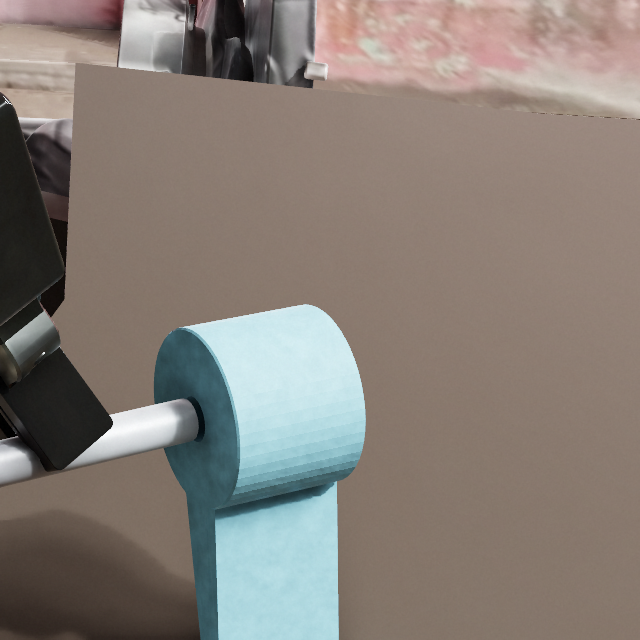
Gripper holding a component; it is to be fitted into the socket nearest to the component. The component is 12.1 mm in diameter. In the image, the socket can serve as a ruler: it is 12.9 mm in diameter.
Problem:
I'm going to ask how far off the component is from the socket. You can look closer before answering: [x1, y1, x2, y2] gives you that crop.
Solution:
[60, 340, 230, 510]
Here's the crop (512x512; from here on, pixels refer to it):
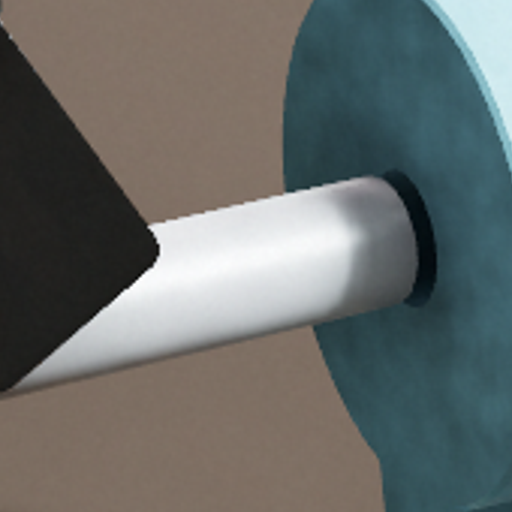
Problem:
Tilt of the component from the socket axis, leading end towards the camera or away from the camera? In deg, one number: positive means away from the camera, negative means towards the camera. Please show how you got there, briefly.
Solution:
If it were straight, the component would be seen about 65° from end-on
It's seen about 61° from end-on
Its rear end leans 65 - 61 = 4° towards the camera, so its leading end points away from the camera
Answer: 4
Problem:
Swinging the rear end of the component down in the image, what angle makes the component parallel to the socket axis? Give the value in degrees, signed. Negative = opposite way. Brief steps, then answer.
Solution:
Leading end at [384, 239]
20 mm back along its center line: [195, 284]
If it were straight, that would be at [187, 280]
The difference has a component of 5.0 px down in the image
At about 11.07 px/mm, that's 5.0 / 11.07 = 0.5 mm
Its rear end leans asin(0.5 / 20) = 1° that way, so its leading end points up in the image
Answer: -1
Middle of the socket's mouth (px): [404, 238]
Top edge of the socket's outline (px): [389, 169]
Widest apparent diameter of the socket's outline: 140 px
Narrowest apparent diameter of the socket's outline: 59 px
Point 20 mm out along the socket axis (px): [208, 279]
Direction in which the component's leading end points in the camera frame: [0.82, -0.18, 0.54]
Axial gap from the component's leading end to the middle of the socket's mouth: 2.1 mm
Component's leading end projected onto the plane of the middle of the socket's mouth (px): [405, 235]
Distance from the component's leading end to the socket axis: 0.5 mm
